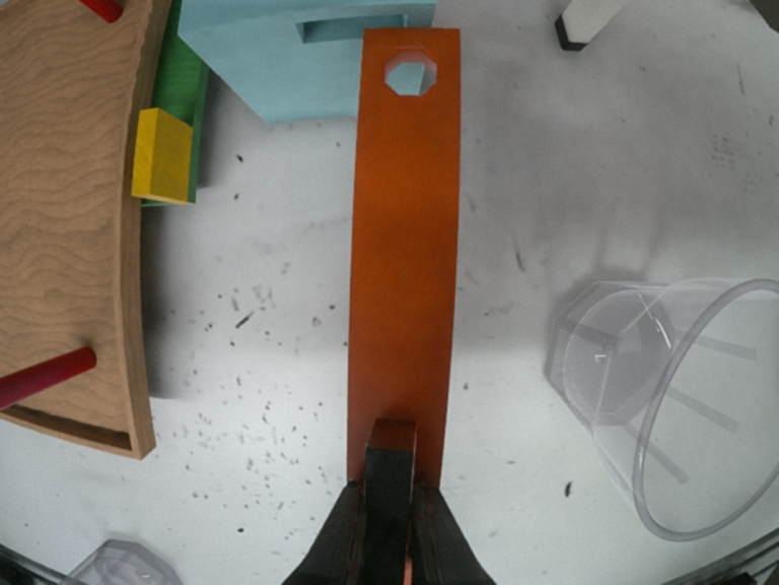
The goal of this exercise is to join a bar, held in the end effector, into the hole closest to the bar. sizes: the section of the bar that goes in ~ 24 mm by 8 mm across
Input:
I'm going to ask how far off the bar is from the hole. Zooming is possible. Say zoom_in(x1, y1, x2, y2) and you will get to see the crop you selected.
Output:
zoom_in(180, 0, 610, 430)
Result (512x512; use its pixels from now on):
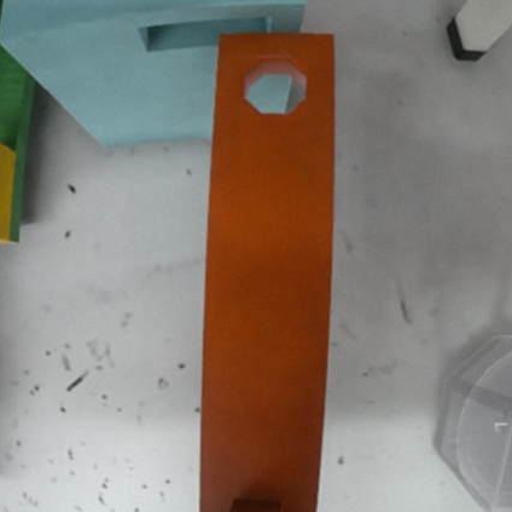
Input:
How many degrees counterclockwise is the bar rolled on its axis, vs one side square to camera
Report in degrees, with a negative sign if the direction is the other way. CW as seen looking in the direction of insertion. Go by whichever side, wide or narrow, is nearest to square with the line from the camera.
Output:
+4
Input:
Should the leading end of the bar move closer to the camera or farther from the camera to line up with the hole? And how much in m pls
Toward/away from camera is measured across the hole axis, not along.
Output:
Closer, 0.0019 m
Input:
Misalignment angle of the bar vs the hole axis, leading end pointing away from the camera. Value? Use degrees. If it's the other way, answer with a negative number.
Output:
+1
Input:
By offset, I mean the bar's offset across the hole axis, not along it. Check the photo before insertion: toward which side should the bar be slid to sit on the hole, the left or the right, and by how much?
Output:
The left, 15.0 mm
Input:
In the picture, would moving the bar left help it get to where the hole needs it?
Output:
Yes
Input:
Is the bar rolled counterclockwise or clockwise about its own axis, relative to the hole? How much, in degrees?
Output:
Counterclockwise, 6°
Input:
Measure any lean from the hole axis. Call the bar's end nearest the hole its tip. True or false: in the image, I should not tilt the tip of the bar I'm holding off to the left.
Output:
False
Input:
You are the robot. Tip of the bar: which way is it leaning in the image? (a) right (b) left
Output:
a
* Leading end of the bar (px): (277, 41)
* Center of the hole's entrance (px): (205, 33)
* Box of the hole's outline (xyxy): [137, 17, 271, 52]
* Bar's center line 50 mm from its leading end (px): (269, 267)
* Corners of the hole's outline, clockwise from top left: (137, 27), (271, 17), (269, 43), (147, 52)
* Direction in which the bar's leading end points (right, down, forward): [0.04, -0.99, -0.09]
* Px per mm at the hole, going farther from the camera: 2.3
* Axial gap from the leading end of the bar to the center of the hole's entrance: 0.0018 m
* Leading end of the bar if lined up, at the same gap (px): (206, 40)
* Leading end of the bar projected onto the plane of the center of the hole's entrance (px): (276, 34)
